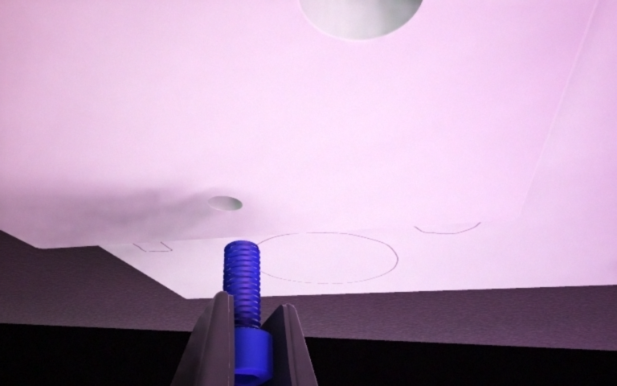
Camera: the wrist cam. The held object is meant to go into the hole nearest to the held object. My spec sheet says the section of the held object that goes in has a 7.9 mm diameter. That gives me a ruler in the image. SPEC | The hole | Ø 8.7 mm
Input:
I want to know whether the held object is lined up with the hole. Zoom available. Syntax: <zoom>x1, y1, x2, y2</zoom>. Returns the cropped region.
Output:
<zoom>110, 40, 450, 380</zoom>
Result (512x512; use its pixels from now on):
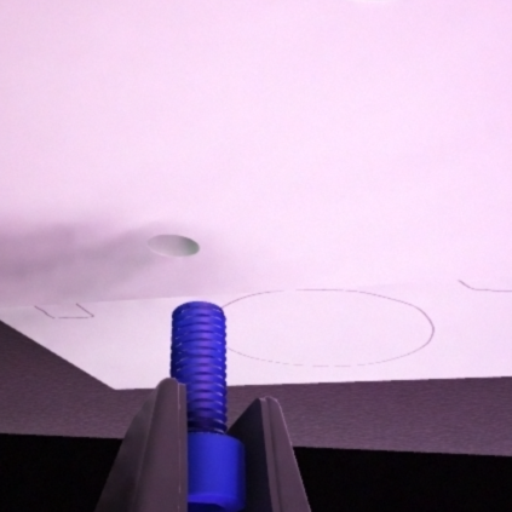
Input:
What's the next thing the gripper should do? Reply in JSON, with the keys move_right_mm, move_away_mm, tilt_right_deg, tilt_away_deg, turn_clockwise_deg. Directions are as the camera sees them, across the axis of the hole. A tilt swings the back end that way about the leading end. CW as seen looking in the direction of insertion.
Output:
{"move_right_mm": -5.2, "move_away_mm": 14.0, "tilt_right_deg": -4, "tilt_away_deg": 9, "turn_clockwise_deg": 0}
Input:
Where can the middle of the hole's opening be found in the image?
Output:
(173, 246)
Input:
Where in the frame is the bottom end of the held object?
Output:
(199, 314)
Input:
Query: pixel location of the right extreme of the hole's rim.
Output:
(198, 249)
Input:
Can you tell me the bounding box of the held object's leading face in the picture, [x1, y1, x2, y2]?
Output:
[171, 301, 226, 327]
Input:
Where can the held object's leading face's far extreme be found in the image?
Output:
(197, 328)
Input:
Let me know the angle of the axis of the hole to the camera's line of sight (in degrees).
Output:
65
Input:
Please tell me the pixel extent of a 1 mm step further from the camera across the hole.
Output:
2.5
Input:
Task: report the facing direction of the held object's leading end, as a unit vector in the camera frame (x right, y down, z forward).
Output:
[-0.07, -0.81, 0.59]
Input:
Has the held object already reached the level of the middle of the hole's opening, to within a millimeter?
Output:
no
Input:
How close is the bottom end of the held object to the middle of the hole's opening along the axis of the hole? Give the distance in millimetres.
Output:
17.2 mm
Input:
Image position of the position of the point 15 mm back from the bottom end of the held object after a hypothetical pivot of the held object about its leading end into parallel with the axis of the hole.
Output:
(189, 417)
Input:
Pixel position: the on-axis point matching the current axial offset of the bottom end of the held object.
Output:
(161, 341)
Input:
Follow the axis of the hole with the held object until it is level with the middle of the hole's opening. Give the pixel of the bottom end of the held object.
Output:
(209, 212)
